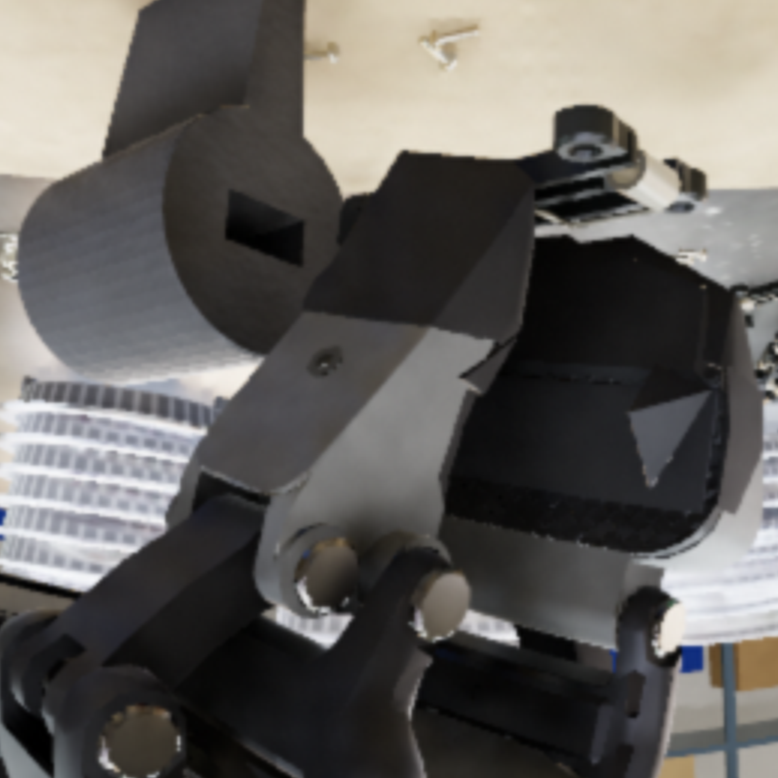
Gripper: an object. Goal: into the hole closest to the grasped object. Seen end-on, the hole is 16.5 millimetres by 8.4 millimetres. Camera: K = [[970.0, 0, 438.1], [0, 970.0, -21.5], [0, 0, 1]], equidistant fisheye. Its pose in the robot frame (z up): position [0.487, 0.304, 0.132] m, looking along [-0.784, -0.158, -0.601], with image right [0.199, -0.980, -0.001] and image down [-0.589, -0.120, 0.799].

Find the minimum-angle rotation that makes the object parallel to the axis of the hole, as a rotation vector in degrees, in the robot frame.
[4, 5, -1]

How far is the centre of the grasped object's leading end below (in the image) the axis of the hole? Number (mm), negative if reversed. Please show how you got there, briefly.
Leading end at (372, 234), hole at (266, 229)
Gap along the axis ≈ 18.7 mm
Pushed straight in, it lands at (286, 259)
Its miss has a component of 34.8 px toward the bottom of the picture
Scale that way ≈ 6.2 px/mm
Offset = 34.8 / 6.2 = 5.6 mm
So: 5.6

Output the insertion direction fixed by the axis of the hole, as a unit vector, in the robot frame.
[-0.77, 0.64, 0.00]

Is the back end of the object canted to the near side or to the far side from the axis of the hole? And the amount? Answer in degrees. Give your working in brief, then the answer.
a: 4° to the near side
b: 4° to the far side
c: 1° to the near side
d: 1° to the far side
If it were straight, the object would be seen about 51° from end-on
It's seen about 47° from end-on
Its back end leans 51 - 47 = 4° to the near side, so its leading end points to the far side
So: a

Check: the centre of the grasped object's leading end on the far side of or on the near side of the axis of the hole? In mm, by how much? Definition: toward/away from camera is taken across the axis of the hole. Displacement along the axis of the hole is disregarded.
Far side, 2.3 mm

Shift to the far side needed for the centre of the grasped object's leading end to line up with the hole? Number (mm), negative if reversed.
-2.3

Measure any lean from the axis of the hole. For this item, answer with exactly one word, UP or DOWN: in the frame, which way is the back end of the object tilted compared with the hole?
DOWN

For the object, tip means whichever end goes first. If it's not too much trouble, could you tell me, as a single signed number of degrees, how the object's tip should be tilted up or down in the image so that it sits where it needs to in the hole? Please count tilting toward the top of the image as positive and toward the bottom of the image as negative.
-5°

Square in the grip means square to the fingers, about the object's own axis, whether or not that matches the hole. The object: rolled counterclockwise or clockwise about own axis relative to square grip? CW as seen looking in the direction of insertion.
Counterclockwise
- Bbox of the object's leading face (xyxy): [335, 198, 407, 268]
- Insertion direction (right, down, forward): [-0.78, 0.38, 0.50]
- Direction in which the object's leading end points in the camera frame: [-0.77, 0.30, 0.57]
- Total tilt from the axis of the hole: 6°
